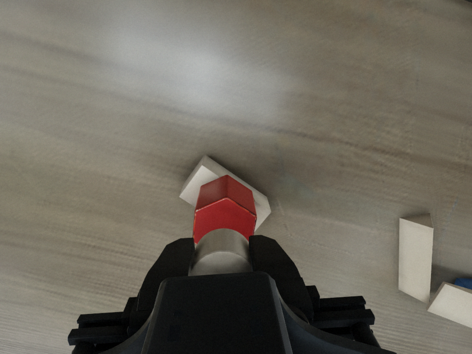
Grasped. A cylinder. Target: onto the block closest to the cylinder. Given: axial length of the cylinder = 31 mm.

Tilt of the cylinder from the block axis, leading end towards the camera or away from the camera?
away
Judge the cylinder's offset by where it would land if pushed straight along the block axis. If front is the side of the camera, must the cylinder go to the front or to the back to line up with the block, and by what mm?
To the back, 3 mm.
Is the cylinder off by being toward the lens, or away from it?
Toward the lens, 3 mm.
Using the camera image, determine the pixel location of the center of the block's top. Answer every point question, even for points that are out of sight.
(224, 229)
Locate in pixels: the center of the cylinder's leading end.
(223, 255)
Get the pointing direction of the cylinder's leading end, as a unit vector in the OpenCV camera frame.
[-0.03, -0.13, 0.99]
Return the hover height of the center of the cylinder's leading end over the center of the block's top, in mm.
32 mm
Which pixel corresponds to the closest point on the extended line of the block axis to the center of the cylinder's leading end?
(223, 260)
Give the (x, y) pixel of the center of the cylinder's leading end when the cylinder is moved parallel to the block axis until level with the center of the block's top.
(224, 225)
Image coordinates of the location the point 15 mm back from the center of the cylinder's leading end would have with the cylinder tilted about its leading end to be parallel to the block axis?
(223, 274)
